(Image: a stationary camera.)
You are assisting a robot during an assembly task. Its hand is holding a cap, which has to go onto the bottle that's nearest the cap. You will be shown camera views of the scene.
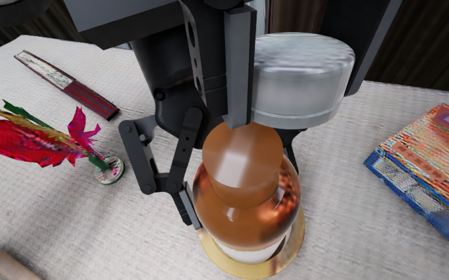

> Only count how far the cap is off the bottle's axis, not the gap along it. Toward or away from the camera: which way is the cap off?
Away from the camera

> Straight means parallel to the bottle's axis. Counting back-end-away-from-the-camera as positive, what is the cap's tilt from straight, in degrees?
15 degrees

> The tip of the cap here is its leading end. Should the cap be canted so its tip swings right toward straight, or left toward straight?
Right

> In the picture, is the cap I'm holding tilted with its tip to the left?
Yes

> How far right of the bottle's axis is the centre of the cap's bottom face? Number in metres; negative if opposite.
0.0166

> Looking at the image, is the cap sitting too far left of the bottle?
No
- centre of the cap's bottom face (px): (283, 97)
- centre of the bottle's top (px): (241, 149)
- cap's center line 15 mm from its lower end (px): (289, 60)
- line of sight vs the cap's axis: 59°
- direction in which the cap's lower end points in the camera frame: [0.06, 0.74, 0.67]
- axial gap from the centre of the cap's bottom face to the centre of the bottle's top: 0.0124 m
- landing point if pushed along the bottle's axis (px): (281, 117)
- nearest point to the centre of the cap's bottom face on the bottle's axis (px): (239, 132)
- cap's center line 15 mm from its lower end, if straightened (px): (288, 66)
